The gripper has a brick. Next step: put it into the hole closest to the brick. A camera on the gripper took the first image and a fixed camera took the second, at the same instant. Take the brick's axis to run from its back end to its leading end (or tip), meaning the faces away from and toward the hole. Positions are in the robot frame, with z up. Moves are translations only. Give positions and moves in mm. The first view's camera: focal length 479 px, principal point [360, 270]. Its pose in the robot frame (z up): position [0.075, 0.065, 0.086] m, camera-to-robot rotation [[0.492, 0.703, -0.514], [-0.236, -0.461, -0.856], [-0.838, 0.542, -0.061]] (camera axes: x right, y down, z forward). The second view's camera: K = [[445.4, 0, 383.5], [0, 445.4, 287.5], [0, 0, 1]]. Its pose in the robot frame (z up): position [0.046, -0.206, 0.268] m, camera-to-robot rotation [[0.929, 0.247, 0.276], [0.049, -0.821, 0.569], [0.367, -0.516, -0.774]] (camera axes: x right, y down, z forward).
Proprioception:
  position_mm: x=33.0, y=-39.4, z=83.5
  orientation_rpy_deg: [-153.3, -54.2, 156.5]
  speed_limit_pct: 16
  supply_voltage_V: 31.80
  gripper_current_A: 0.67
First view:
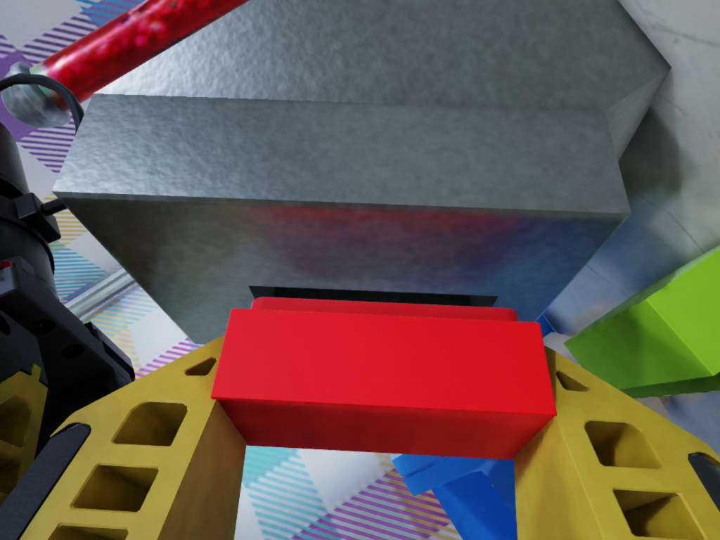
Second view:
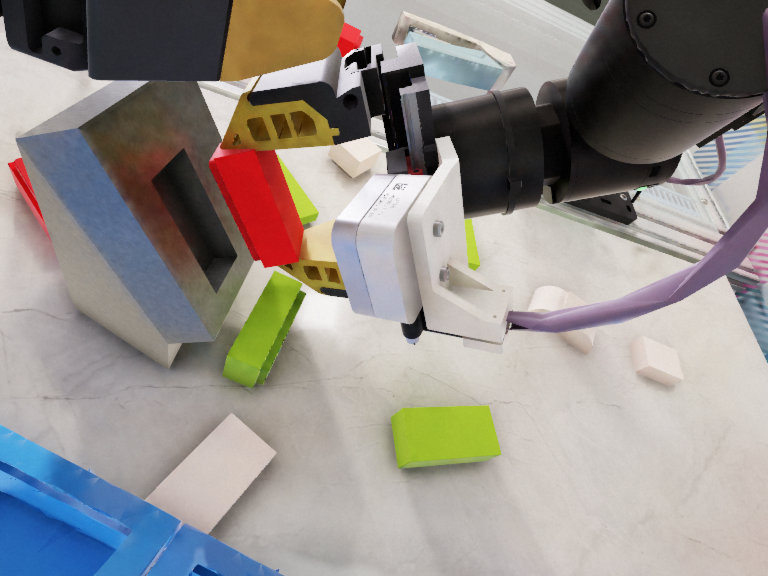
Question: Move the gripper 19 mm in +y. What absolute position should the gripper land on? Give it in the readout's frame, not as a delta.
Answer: x=33.0, y=-20.4, z=83.5
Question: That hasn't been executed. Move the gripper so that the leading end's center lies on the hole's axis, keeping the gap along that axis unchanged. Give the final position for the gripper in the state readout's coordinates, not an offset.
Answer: x=29.2, y=-57.8, z=89.4
